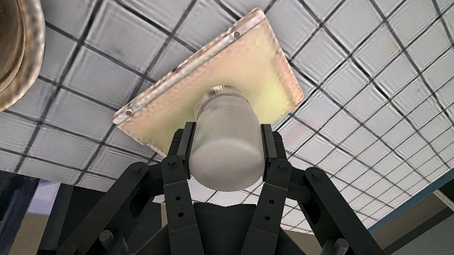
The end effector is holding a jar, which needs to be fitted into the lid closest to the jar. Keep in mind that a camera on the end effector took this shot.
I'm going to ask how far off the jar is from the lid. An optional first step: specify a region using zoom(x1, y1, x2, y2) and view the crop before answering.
zoom(170, 50, 310, 190)
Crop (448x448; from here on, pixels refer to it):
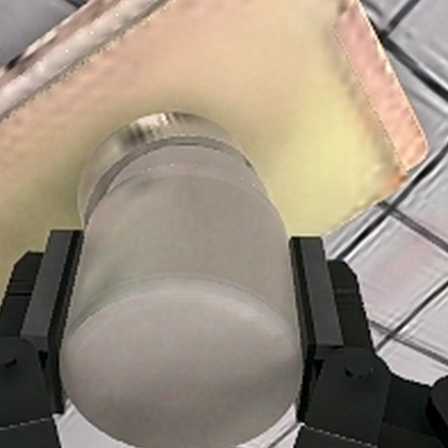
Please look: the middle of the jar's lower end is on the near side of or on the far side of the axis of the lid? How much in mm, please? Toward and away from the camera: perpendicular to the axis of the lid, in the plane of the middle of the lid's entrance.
3.5 mm to the near side
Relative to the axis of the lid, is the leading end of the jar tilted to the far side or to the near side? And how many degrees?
6 degrees to the far side
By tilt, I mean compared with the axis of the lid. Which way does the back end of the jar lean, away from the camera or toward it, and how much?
Toward the camera, 6 degrees.
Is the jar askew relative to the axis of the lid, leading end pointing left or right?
right
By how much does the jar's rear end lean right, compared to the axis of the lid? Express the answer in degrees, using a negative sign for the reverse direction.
-15
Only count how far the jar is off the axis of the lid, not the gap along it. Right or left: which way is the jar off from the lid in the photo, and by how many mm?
Right, 2.6 mm
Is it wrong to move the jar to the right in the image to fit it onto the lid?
Yes
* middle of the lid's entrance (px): (175, 216)
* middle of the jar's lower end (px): (187, 219)
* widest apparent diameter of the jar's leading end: 169 px
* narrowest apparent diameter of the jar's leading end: 137 px
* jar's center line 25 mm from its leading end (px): (184, 285)
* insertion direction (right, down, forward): [-0.25, -0.60, 0.76]
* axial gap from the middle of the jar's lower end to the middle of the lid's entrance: 7.5 mm
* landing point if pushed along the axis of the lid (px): (180, 202)
